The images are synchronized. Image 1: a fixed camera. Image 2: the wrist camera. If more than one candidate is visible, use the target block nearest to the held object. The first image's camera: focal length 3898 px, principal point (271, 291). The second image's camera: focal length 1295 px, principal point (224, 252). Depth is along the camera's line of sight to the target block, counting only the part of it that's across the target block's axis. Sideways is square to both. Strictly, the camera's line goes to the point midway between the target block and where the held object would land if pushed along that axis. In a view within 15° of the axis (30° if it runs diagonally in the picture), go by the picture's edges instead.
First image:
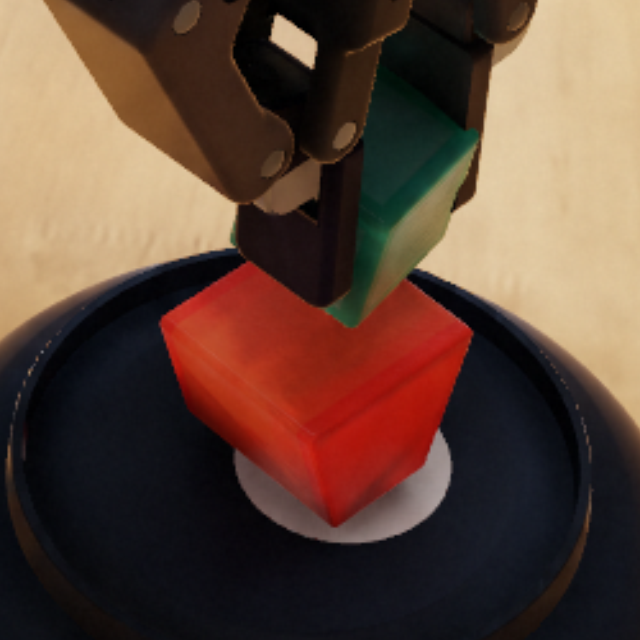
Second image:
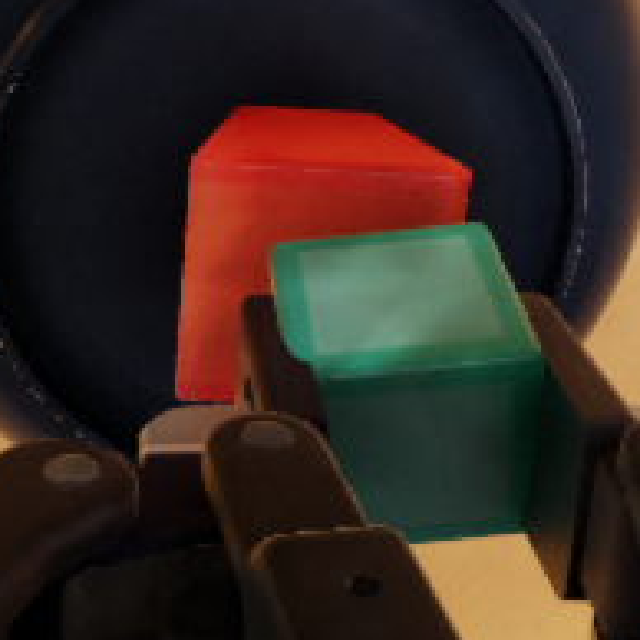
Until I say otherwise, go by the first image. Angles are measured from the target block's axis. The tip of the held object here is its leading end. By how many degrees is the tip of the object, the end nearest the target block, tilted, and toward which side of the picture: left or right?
7° to the left

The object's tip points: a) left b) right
a

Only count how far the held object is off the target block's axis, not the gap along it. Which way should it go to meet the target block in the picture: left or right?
Left

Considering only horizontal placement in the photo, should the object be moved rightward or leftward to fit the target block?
It should be moved leftward.

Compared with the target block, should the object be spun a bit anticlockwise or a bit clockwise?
clockwise

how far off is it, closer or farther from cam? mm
farther, 5.9 mm

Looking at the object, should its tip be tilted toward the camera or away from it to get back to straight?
toward

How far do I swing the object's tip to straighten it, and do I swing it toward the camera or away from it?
7°, toward the camera

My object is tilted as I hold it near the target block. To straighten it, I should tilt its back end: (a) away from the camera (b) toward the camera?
a
